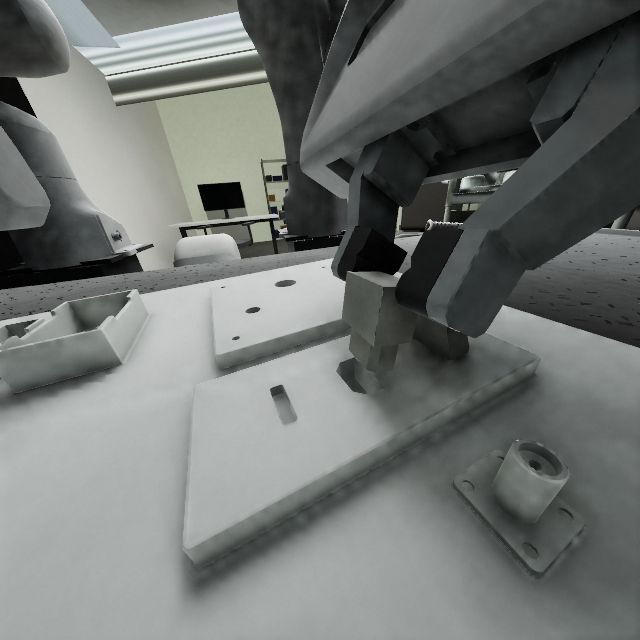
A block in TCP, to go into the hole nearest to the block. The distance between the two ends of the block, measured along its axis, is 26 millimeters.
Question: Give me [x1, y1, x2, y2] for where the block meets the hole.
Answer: [270, 260, 450, 440]
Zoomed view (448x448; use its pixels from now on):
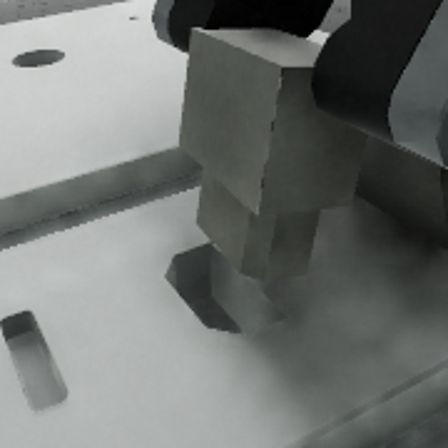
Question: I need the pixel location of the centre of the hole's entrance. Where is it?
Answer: [215, 287]
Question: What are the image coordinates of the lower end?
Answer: [243, 243]
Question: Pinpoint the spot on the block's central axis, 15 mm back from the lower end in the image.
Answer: [261, 136]
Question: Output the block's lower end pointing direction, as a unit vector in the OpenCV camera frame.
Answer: [-0.07, 0.93, 0.36]
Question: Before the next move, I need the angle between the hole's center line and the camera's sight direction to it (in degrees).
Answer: 48
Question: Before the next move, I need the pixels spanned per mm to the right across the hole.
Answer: 7.2
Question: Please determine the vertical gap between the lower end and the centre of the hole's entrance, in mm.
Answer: 9
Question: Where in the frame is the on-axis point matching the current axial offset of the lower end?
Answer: [214, 237]
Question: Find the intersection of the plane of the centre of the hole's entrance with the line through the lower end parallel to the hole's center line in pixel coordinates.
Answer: [242, 294]
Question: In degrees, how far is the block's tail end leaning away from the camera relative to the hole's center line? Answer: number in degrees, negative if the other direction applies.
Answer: 8
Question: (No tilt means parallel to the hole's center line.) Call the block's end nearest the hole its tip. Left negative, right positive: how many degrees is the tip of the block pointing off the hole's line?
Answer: -7°
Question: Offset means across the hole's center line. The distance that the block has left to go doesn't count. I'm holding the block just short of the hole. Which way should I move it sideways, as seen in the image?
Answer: Left.
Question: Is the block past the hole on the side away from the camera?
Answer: No
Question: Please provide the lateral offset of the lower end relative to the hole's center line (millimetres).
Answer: 4
